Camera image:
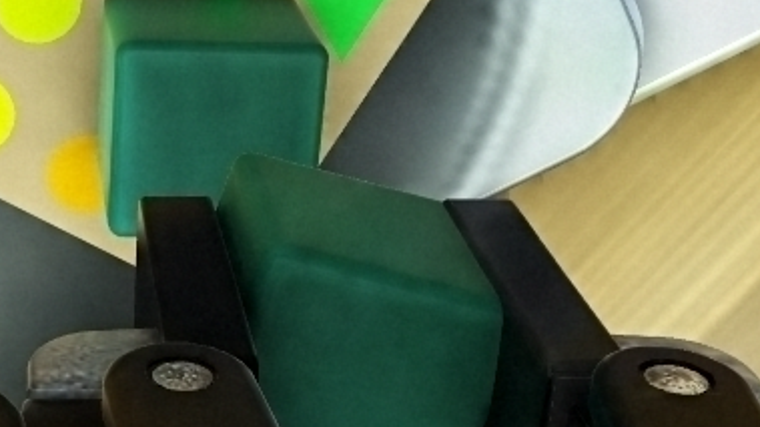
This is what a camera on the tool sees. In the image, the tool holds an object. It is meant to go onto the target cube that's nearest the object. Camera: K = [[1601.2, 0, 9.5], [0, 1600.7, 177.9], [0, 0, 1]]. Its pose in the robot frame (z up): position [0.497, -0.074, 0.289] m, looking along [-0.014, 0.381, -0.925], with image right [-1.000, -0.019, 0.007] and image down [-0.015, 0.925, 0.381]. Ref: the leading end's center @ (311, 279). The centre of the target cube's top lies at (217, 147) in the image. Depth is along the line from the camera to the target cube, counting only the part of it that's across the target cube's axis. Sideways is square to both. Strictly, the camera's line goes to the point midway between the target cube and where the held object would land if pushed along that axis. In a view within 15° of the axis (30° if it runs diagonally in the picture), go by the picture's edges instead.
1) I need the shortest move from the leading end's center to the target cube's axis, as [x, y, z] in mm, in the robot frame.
[7.0, -4.6, 0.0]

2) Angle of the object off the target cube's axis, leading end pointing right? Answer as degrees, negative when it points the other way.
1

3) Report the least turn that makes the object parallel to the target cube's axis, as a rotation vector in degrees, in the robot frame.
[0, -1, 0]

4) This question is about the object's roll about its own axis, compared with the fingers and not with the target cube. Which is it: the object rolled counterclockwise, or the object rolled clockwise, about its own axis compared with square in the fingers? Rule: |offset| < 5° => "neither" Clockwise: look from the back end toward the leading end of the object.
clockwise

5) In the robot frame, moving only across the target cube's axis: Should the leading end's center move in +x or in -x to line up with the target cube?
+x

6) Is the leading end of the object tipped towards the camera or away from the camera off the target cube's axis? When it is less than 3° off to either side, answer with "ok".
ok

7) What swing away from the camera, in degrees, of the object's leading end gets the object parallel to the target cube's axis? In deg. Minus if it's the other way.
0

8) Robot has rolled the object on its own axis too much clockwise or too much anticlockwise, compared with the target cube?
clockwise

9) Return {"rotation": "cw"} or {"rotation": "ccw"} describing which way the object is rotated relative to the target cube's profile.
{"rotation": "cw"}

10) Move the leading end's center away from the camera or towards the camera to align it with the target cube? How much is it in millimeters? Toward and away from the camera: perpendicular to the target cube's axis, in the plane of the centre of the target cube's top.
towards, 7.0 mm

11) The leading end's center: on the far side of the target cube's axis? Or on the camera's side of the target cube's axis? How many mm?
far side, 7.0 mm

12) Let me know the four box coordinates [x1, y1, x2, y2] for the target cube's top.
[109, 46, 331, 243]

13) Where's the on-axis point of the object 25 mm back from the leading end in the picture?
(357, 399)

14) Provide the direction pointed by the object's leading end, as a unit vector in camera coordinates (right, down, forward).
[0.01, -0.39, 0.92]

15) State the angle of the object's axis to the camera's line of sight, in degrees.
28°

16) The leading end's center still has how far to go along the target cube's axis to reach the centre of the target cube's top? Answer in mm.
26.8 mm

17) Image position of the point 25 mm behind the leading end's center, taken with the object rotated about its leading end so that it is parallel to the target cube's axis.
(360, 397)

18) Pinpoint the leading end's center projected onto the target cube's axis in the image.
(249, 239)

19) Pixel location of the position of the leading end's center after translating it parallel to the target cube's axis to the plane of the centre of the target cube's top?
(272, 183)

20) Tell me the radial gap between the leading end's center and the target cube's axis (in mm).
8.4 mm
